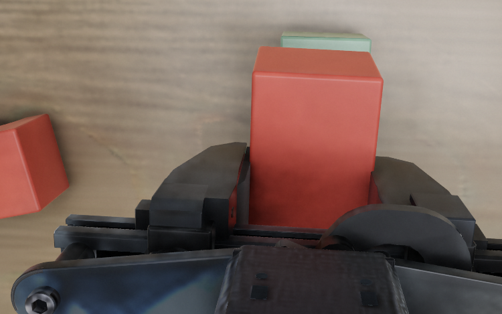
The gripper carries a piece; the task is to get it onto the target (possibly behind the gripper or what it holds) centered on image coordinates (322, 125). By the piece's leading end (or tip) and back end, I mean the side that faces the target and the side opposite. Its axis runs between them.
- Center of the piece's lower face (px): (308, 153)
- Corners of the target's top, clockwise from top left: (279, 34), (373, 37), (362, 210), (275, 207)
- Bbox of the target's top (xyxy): [275, 34, 373, 210]
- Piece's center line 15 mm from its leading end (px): (309, 173)
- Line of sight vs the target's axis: 11°
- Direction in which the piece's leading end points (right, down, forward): [0.00, -0.38, 0.93]
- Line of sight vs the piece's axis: 21°
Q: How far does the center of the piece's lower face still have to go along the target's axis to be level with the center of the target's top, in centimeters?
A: Unclear from nearly end-on: about 2.4 to 4.8 cm. A side view would help.
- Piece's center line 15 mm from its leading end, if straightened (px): (308, 166)
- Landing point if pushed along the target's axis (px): (306, 127)
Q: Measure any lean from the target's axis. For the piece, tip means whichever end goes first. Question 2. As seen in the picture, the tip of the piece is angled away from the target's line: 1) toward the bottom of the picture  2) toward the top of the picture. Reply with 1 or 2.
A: 2
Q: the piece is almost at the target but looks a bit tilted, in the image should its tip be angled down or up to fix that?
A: its tip should be angled down.
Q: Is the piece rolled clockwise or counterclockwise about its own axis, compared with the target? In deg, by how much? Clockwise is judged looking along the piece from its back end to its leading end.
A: 1° clockwise
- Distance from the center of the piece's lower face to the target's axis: 0.5 cm
